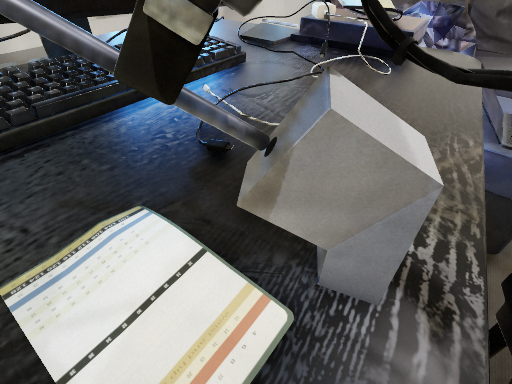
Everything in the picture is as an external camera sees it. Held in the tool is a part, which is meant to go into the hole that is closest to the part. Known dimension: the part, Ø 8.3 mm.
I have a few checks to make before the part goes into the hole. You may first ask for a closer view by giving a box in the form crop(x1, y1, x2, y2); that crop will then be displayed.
crop(190, 90, 290, 190)
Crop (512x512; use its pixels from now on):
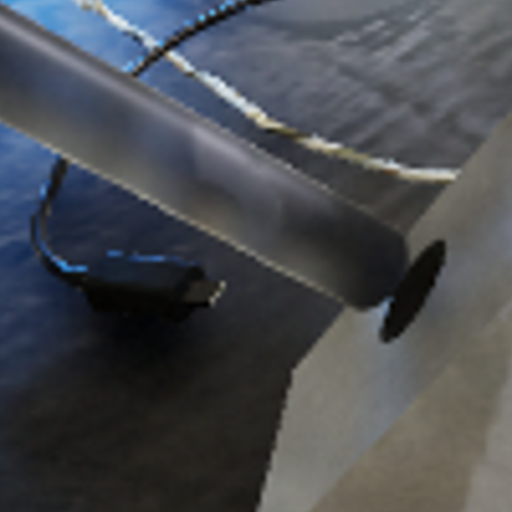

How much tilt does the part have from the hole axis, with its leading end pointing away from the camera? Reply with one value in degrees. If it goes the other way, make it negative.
13

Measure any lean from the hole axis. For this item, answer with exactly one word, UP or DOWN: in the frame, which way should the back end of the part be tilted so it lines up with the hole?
UP

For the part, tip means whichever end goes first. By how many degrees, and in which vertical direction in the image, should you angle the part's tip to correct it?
2° down

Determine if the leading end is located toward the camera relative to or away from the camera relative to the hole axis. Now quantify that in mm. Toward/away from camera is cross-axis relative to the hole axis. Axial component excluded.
0 mm

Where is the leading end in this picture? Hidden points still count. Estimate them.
(385, 273)

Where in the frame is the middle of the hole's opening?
(412, 291)

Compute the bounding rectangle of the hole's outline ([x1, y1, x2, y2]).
[380, 239, 446, 343]

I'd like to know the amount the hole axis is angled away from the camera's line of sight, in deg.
75°

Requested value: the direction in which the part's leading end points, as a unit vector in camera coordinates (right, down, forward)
[0.80, 0.35, 0.49]

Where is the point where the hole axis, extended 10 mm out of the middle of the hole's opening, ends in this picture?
(320, 237)

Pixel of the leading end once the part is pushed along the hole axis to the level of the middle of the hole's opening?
(413, 290)
